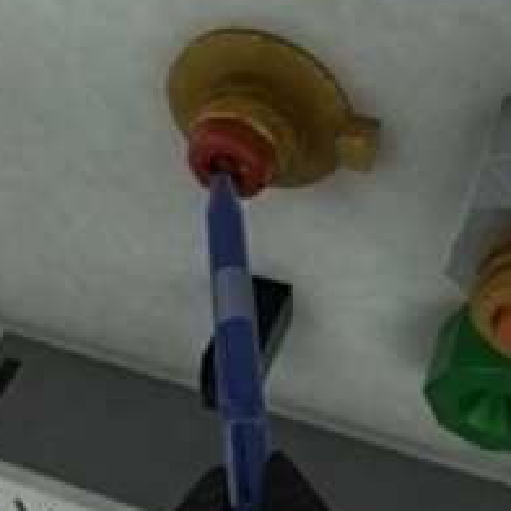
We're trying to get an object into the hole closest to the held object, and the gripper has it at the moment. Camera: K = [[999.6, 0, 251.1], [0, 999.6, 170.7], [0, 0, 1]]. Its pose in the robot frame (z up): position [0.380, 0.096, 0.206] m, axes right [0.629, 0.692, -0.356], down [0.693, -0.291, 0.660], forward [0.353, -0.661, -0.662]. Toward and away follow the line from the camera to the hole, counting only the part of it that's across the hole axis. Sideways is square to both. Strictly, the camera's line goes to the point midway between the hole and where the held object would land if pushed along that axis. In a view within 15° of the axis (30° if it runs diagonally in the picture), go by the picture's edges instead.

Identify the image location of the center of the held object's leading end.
x=221, y=177
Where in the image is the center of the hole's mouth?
x=223, y=172
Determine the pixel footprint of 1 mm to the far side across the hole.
3.1
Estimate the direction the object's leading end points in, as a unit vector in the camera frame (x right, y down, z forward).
[-0.09, -0.67, 0.73]
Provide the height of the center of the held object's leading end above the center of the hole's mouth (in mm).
2
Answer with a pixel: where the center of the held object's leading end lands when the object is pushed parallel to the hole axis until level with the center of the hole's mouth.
x=224, y=171
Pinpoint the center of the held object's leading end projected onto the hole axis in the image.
x=219, y=178
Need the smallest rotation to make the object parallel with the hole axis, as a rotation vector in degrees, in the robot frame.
[21, -16, 0]
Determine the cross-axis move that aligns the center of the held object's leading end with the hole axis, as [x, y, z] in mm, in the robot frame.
[0.1, -0.4, 0.0]
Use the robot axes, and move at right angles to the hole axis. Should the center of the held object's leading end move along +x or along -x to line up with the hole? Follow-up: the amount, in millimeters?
0 mm
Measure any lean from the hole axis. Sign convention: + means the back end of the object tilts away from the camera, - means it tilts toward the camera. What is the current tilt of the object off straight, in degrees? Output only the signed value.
-12
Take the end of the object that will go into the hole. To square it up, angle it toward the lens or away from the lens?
Toward the lens
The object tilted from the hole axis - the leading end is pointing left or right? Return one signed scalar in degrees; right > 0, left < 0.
-23
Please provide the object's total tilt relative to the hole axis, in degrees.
26
